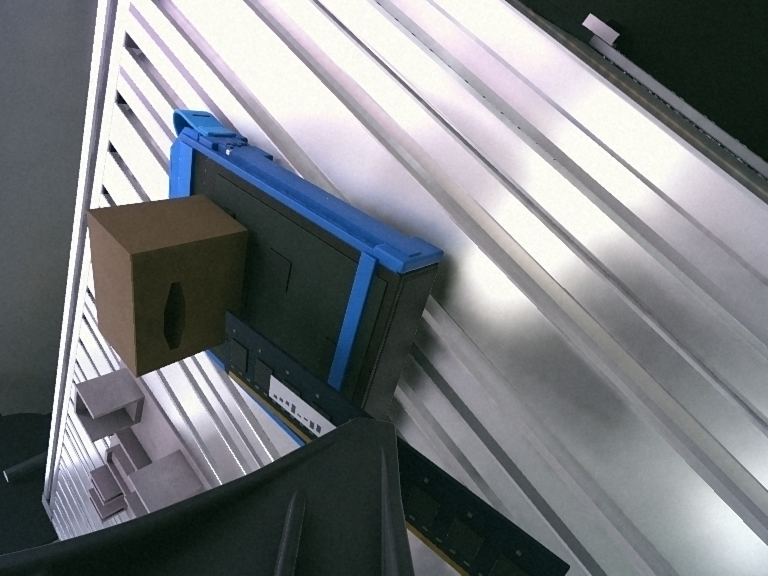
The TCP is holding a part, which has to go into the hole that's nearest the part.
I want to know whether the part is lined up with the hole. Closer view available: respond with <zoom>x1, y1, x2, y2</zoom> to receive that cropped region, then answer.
<zoom>100, 160, 490, 550</zoom>
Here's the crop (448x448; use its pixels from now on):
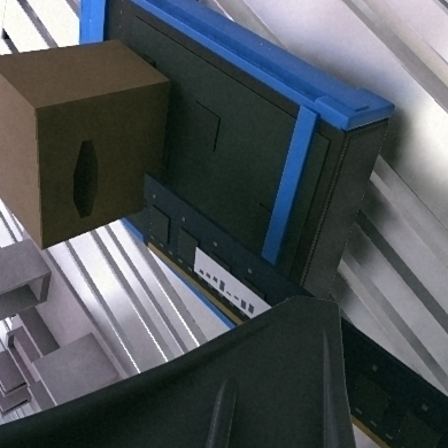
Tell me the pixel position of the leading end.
[145, 208]
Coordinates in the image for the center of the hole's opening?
[85, 180]
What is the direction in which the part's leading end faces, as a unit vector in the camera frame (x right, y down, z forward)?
[-0.77, -0.44, 0.45]
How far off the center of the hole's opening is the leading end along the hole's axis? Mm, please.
27.6 mm
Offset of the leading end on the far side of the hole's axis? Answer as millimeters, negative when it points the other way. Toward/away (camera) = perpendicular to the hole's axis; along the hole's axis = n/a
-1.2
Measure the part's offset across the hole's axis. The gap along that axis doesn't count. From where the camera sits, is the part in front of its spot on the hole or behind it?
in front
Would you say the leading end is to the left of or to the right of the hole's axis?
right
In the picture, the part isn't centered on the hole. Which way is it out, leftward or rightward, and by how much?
Rightward, 7.8 mm
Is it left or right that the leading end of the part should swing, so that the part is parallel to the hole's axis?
right
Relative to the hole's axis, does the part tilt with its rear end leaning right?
yes
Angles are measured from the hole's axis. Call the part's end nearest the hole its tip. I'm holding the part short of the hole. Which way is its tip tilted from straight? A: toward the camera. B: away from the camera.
B
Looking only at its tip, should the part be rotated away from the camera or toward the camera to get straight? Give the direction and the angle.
Toward the camera, 2.0°
